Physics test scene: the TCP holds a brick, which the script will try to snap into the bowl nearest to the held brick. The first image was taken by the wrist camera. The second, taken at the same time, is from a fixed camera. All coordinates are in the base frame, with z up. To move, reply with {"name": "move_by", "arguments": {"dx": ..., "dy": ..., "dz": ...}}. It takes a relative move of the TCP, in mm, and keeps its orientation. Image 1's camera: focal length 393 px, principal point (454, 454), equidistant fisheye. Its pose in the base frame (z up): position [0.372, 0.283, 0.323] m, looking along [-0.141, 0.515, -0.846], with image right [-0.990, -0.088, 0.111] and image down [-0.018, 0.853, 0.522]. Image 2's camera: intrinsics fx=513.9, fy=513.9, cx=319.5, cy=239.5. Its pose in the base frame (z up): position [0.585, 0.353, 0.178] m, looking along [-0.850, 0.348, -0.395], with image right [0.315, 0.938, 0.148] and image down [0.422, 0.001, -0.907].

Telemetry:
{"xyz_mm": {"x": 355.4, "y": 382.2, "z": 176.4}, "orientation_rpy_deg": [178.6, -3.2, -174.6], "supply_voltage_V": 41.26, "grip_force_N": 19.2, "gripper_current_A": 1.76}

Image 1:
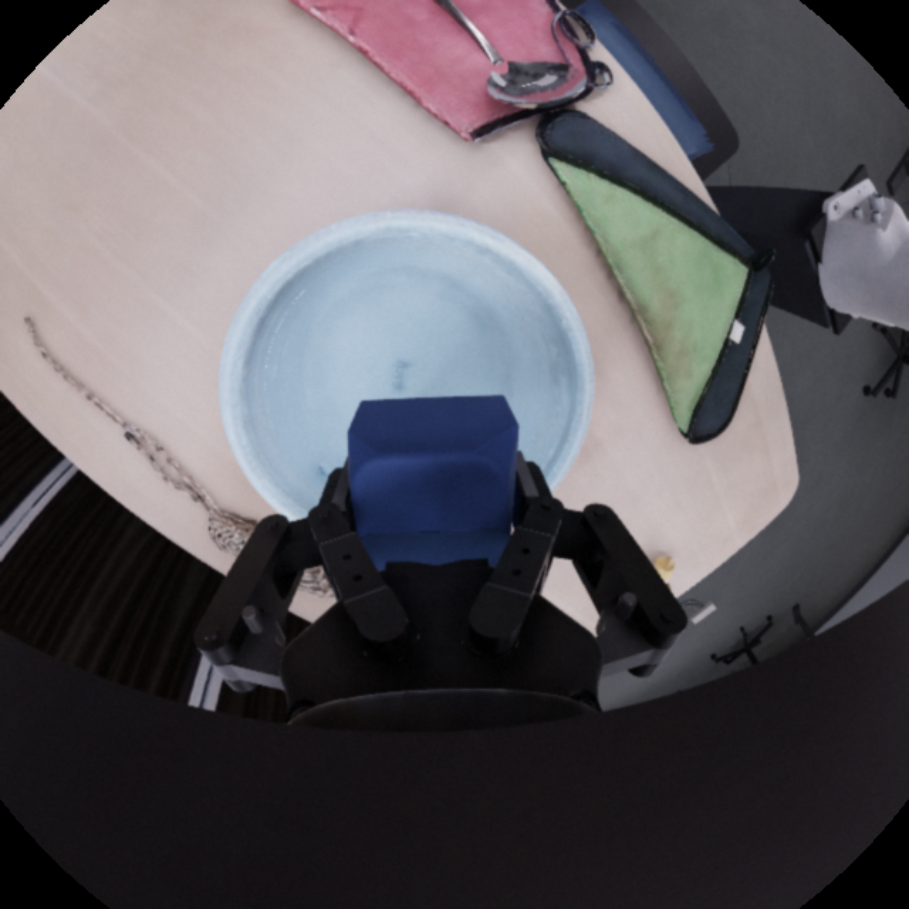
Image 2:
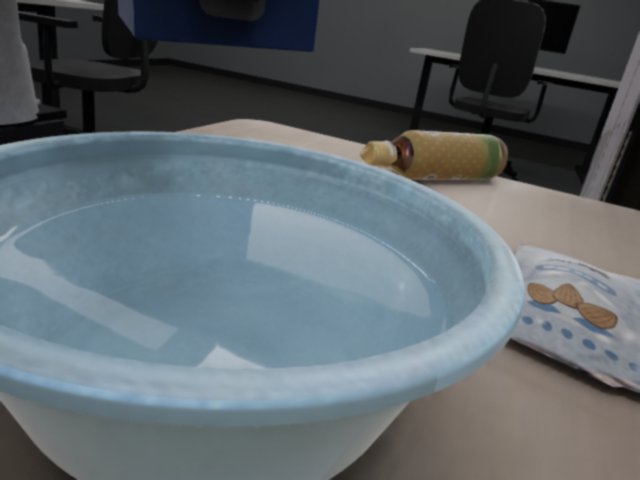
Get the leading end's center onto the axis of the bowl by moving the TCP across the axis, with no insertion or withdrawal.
{"name": "move_by", "arguments": {"dx": 12.6, "dy": 12.0, "dz": 0.0}}
